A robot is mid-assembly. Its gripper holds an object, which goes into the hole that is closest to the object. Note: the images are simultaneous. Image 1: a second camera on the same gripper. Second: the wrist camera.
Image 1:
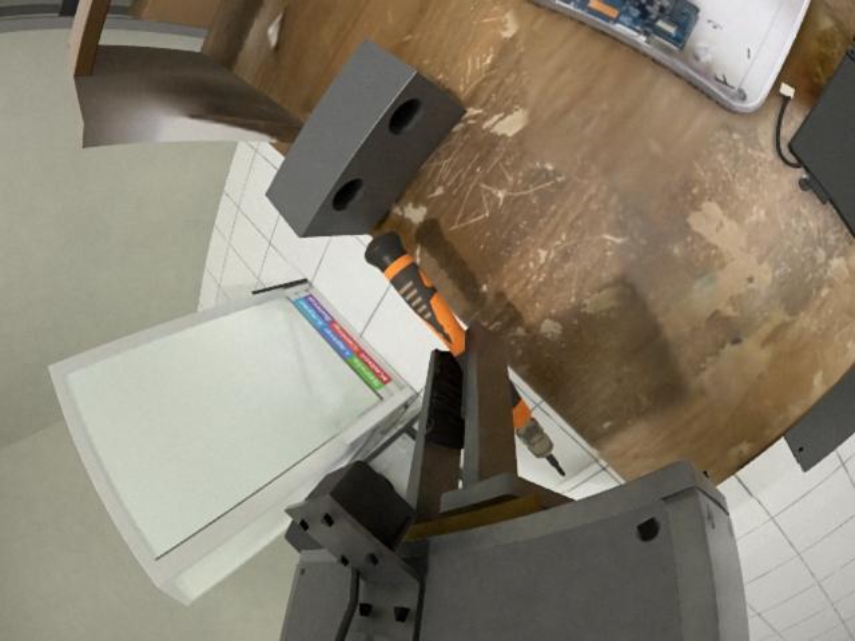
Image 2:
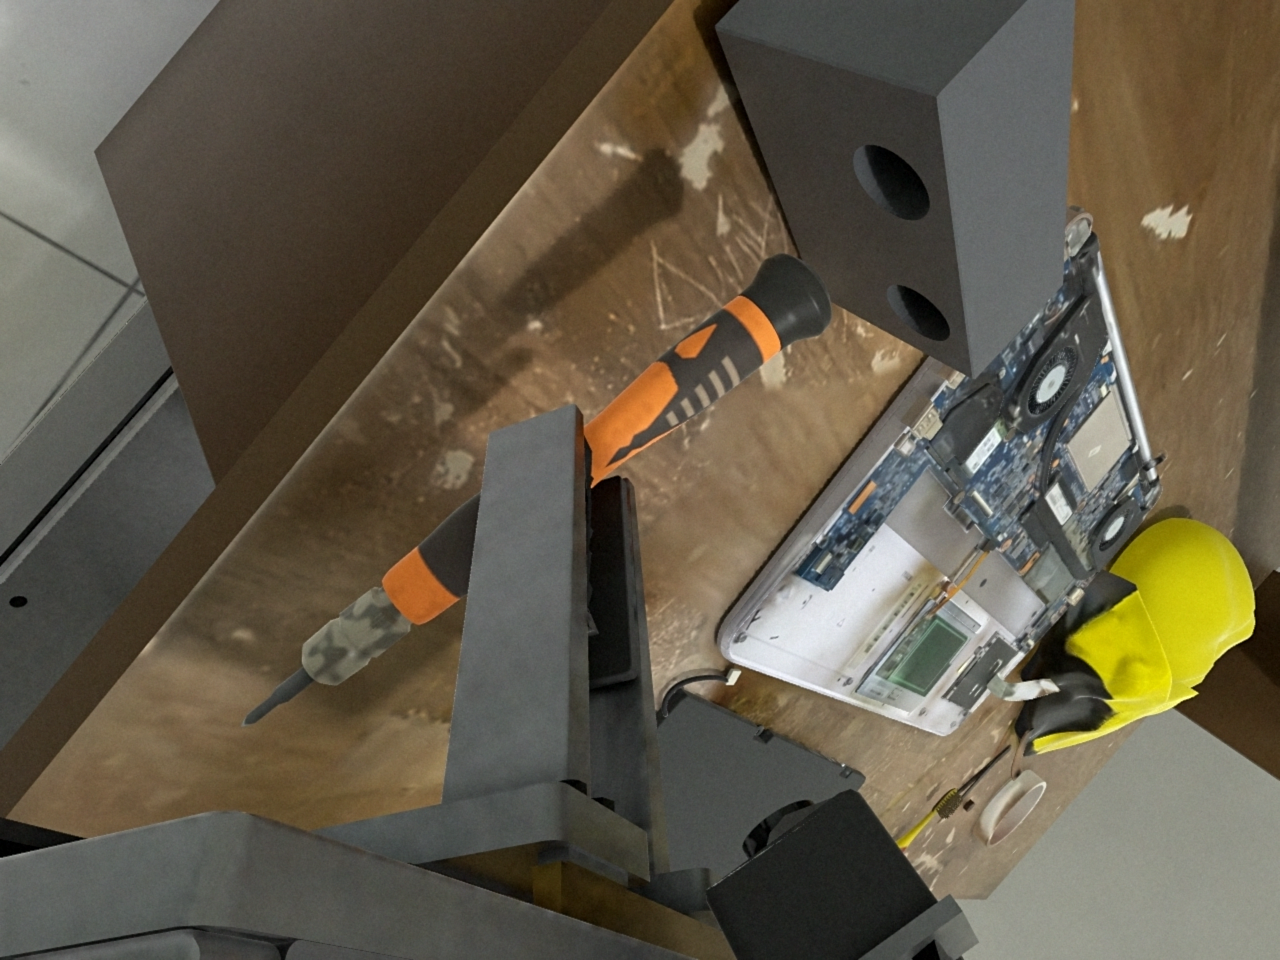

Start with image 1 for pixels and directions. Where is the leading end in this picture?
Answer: [375, 238]

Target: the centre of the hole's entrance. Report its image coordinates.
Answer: [349, 195]

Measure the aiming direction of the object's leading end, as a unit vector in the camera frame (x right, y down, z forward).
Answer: [-0.62, -0.78, 0.01]

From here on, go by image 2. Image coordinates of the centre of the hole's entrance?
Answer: [890, 183]

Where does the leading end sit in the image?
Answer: [815, 279]

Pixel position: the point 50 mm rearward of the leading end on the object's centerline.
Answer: [637, 418]

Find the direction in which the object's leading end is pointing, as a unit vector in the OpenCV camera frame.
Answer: [0.79, -0.62, 0.06]

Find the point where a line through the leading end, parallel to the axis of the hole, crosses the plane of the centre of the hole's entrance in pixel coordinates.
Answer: [908, 181]

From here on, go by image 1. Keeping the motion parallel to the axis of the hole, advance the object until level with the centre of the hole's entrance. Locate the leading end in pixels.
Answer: [339, 199]

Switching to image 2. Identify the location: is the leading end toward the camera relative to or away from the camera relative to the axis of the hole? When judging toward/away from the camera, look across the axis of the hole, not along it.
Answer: toward

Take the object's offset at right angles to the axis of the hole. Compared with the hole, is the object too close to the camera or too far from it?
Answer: Too close

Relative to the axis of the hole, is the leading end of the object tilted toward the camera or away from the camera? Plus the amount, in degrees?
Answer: away, 1.7 deg

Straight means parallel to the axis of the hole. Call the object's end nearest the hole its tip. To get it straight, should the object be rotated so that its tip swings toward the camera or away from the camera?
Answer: Toward the camera

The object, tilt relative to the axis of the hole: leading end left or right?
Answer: right

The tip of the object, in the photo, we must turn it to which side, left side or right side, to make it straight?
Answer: left
